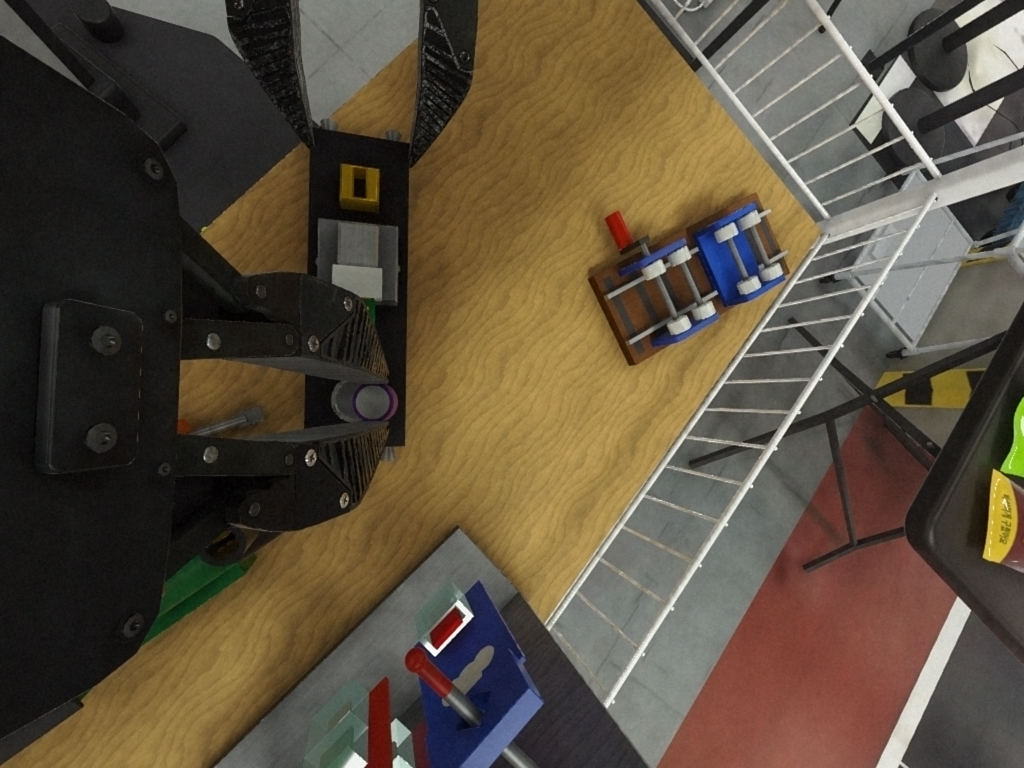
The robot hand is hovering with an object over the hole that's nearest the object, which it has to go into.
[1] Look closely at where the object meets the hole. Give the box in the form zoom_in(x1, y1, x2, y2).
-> zoom_in(300, 340, 430, 470)
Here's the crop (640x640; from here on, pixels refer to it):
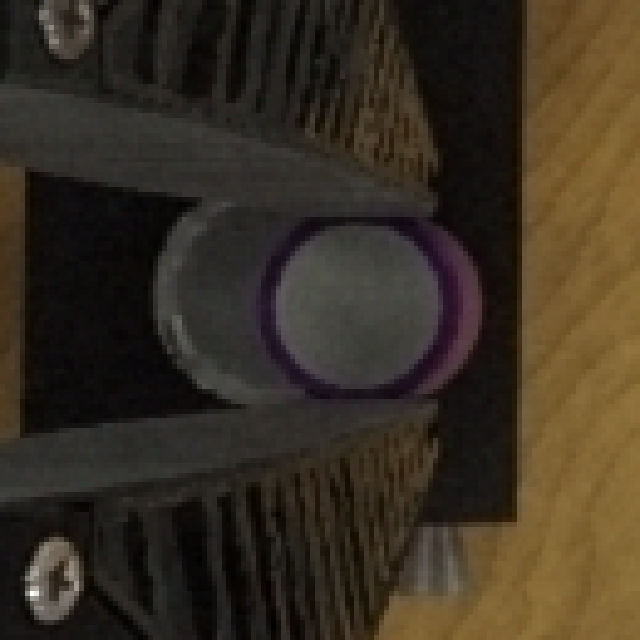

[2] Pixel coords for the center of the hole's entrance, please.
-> (277, 292)

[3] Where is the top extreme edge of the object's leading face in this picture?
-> (387, 210)

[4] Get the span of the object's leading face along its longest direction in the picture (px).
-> 196 px

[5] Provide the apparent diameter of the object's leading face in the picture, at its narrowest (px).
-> 191 px

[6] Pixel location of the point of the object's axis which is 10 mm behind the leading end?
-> (357, 305)

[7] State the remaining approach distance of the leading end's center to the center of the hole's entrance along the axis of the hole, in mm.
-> Can't tell exactly from nearly end-on: about 11 to 36 mm. A look from the side would help.

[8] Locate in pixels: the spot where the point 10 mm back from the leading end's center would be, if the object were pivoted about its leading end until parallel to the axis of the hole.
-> (387, 309)

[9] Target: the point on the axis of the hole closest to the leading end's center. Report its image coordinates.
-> (271, 294)

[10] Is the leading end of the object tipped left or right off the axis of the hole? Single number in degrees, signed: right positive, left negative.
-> 14

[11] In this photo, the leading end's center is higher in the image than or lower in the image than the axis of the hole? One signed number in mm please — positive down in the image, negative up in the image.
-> 1.2

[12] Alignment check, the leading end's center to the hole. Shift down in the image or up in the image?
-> Up
